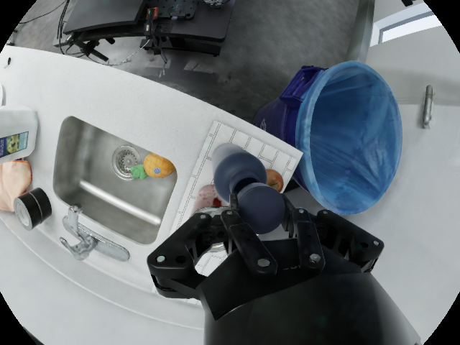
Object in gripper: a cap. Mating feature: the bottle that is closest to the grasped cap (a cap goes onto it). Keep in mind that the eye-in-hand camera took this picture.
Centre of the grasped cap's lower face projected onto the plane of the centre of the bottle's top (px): [251, 196]
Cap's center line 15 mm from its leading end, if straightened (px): [260, 210]
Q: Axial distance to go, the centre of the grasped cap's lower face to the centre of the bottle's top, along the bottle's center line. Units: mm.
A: Hard to tell at this size: roughly 5 to 25 mm. A closer look would settle it.
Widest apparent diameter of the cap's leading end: 43 px
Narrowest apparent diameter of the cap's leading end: 41 px
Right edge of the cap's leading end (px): [277, 202]
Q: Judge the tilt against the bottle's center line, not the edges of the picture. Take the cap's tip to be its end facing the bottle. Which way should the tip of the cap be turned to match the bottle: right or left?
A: Left
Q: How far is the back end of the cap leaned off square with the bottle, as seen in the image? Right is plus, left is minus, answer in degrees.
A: -6°
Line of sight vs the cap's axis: 16°
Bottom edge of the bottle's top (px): [247, 207]
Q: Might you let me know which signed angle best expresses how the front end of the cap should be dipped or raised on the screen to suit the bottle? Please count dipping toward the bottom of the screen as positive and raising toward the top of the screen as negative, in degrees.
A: -11°
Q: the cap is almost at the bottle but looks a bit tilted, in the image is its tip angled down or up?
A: its tip is angled down.
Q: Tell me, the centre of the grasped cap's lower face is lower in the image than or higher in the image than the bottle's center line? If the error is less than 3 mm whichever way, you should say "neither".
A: Lower
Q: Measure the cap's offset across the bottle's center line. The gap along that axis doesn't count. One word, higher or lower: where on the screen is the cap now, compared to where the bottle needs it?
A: lower
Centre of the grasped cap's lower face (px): [256, 203]
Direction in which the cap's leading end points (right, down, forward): [-0.01, -0.05, 1.00]
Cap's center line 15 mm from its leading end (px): [259, 207]
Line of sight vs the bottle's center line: 24°
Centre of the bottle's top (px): [248, 191]
